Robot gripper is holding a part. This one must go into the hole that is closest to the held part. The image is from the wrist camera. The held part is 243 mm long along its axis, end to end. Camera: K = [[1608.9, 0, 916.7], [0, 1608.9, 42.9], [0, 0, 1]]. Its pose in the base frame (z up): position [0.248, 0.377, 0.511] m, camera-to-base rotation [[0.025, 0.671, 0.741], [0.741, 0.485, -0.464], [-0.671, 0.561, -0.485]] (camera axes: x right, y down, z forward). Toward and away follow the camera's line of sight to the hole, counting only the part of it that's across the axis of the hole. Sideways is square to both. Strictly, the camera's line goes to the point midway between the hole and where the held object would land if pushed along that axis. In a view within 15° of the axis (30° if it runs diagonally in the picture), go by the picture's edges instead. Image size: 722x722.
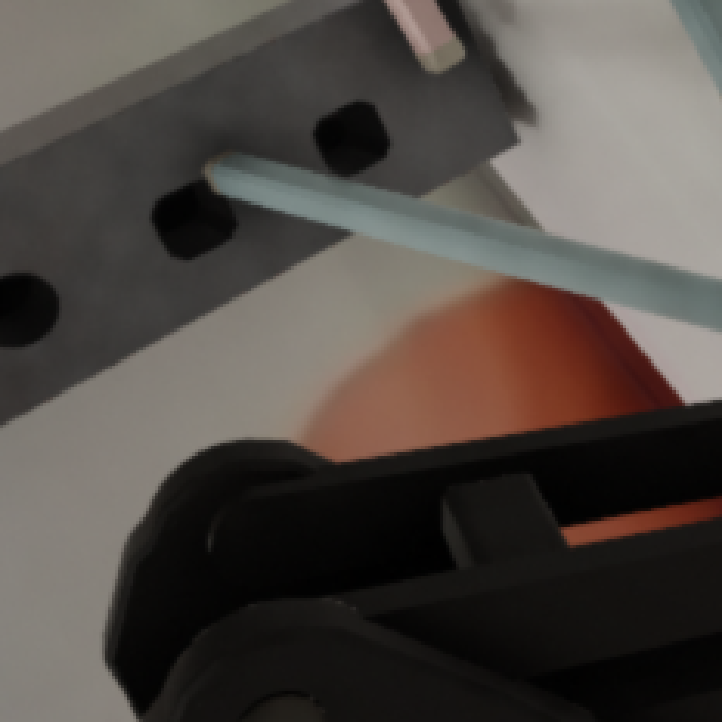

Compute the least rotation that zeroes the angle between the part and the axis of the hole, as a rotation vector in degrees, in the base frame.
[4, 3, 3]

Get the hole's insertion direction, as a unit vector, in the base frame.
[0.54, -0.84, 0.00]

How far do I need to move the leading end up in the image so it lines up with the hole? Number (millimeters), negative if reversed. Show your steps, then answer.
Leading end at (224, 171), hole at (194, 219)
Gap along the axis ≈ 1.0 mm
Pushed straight in, it lands at (222, 171)
Its miss has a component of 56.2 px up in the image
Scale that way ≈ 5.82 px/mm
Offset = 56.2 / 5.82 = 9.7 mm
Final answer: -9.7

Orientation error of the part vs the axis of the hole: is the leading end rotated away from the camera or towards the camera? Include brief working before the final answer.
If it were straight, the part would be seen about 16° from end-on
It's seen about 21° from end-on
Its rear end leans 21 - 16 = 5° away from the camera, so its leading end points towards the camera
Final answer: Towards

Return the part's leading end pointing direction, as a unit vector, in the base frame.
[0.49, -0.87, 0.08]

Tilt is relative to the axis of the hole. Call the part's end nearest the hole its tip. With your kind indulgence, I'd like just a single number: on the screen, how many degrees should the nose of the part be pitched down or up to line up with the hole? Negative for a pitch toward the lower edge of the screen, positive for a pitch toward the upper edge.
+3°

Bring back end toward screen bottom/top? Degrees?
Toward screen bottom, 3°

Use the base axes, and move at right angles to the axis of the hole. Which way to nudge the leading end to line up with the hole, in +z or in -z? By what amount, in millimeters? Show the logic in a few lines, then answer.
Move down in the image ≈ 9.7 mm, along [0.38, 0.24, 0.89]
Move away from the camera ≈ 0.1 mm, along [0.75, 0.48, -0.45]
z: 9.7 × 0.89 + 0.1 × -0.45 = 8.6 mm
Final answer: 8.6 mm +z
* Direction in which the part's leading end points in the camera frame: [-0.69, -0.04, 0.72]
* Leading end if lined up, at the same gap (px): (196, 220)
